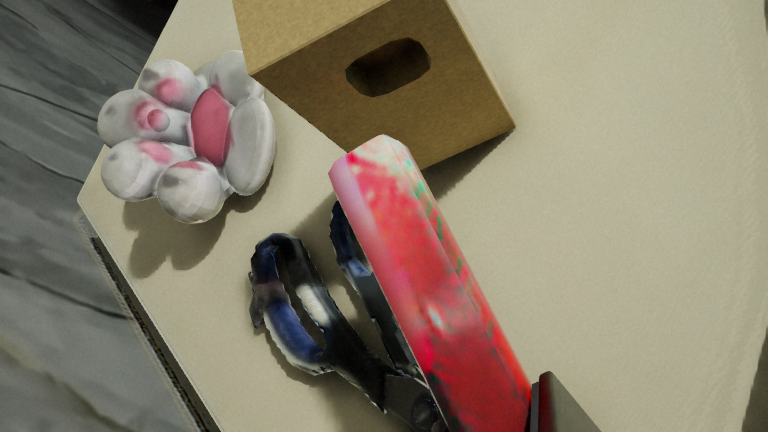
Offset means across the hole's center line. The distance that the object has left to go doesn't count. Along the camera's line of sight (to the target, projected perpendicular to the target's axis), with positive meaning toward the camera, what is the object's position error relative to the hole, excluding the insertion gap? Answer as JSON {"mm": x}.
{"mm": -2}
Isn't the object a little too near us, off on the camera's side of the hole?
No
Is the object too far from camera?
Yes
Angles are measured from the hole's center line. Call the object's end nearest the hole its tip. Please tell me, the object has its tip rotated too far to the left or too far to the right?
Too far to the left.
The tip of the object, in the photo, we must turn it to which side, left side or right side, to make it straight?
right
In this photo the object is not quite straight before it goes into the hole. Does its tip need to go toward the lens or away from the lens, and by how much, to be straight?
Away from the lens, 9°
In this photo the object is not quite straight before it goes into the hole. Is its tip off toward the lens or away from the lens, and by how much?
Toward the lens, 9°
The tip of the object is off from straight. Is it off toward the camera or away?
toward
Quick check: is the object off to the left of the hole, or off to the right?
It's off to the left.
